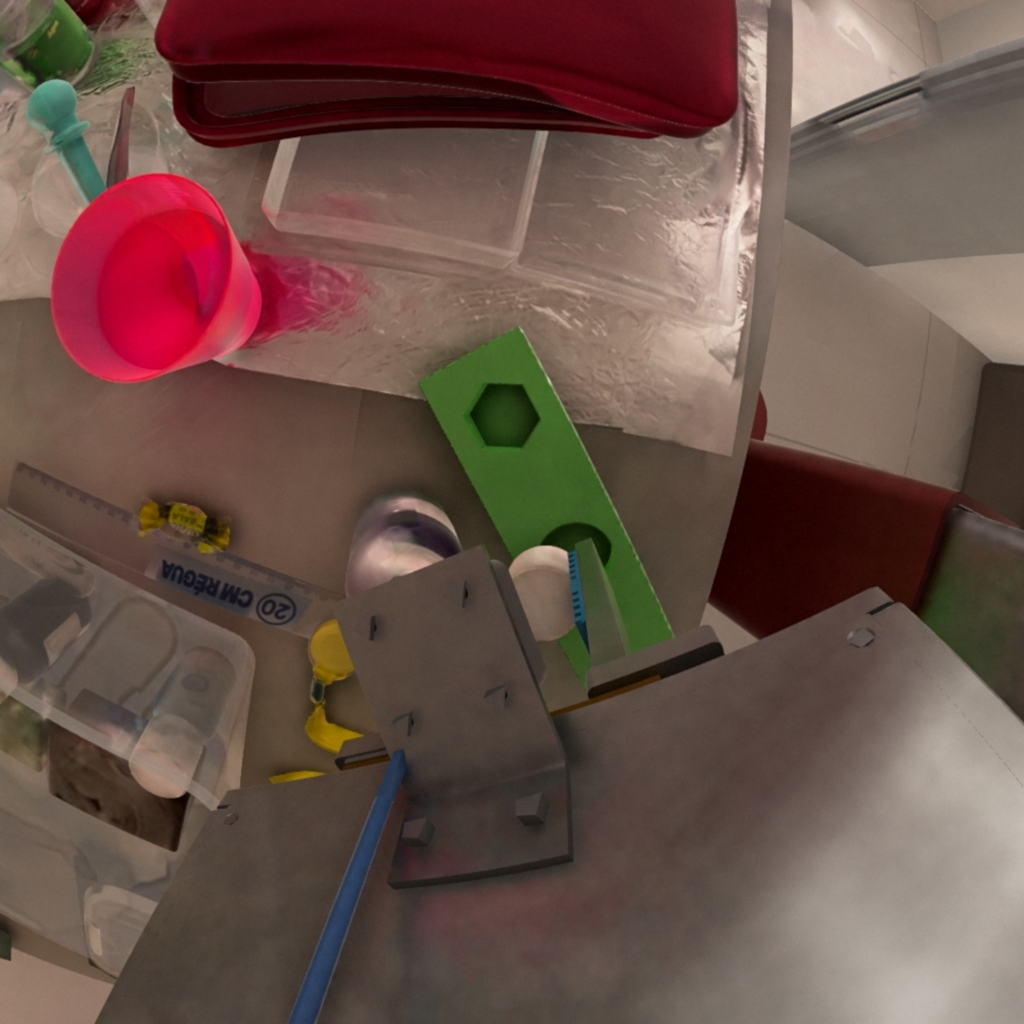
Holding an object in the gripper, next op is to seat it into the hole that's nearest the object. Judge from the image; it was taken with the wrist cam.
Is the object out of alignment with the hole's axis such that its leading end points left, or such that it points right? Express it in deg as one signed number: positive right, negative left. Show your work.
Leading end at (544, 581)
20 mm back along its center line: (540, 601)
If it were straight, that would be at (541, 603)
The difference has a component of 1.1 px left
At about 3.1 px/mm, that's 1.1 / 3.1 = 0.4 mm
Its tail end leans asin(0.4 / 20) = 1° that way, so its leading end points right
=> 1

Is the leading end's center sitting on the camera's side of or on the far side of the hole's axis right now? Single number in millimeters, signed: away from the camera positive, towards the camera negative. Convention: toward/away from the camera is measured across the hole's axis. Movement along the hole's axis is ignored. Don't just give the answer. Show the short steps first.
Leading end at (544, 581), hole at (575, 558)
Gap along the axis ≈ 23.2 mm
Pushed straight in, it lands at (547, 560)
Its miss has a component of 3.3 px away from the camera
Scale that way ≈ 2.38 px/mm
Offset = 3.3 / 2.38 = 1.4 mm
=> 1.4

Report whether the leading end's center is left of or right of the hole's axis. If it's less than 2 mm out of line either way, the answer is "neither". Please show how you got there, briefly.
Leading end at (544, 581), hole at (575, 558)
Gap along the axis ≈ 23.2 mm
Pushed straight in, it lands at (547, 560)
Its miss has a component of 27.9 px left
Scale that way ≈ 2.5 px/mm
Offset = 27.9 / 2.5 = 11.2 mm
=> Left
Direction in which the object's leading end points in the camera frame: [0.12, -0.20, 0.97]
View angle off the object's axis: 20 deg
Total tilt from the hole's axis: 2 deg
